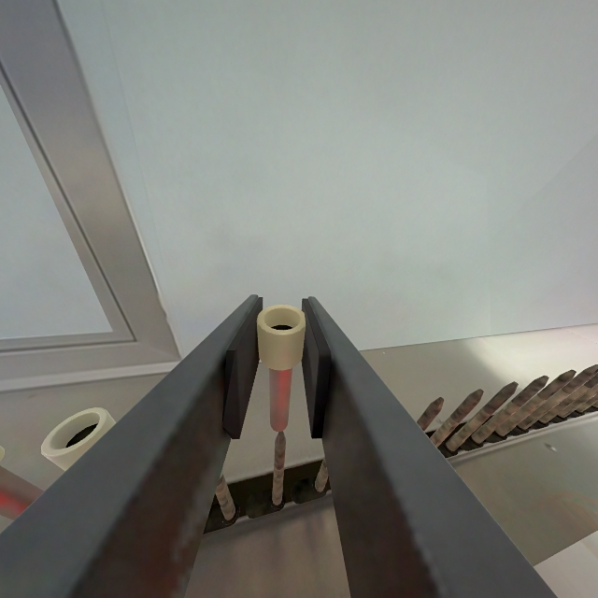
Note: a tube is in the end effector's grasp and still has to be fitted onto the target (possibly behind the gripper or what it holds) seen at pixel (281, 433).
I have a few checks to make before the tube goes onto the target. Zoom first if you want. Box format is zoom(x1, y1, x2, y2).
zoom(230, 380, 330, 480)
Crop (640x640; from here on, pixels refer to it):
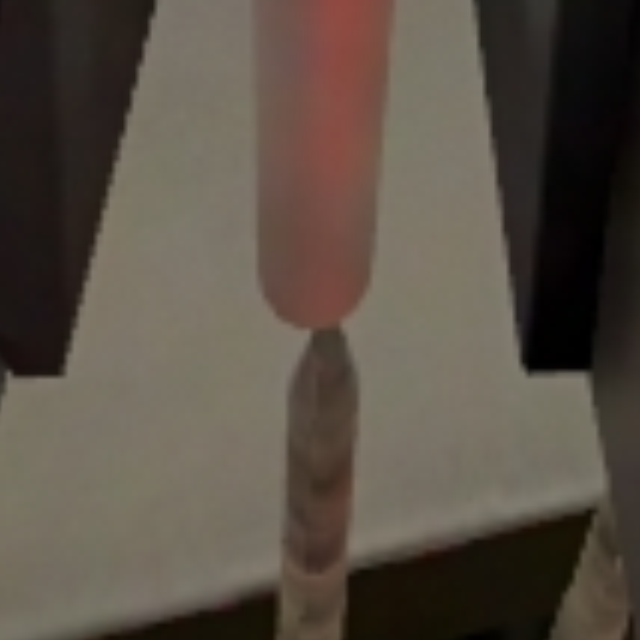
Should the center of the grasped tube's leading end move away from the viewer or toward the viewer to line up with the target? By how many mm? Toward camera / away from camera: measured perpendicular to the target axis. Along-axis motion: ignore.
3.0 mm away
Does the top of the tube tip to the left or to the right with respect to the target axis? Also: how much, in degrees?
0°
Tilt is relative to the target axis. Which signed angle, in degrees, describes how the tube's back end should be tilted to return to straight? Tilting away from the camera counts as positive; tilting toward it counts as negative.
+2°
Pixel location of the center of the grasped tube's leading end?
(315, 263)
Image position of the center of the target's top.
(327, 339)
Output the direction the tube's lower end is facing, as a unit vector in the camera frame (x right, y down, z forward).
[-0.07, 0.86, 0.50]
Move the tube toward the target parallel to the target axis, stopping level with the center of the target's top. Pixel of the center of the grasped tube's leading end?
(310, 369)
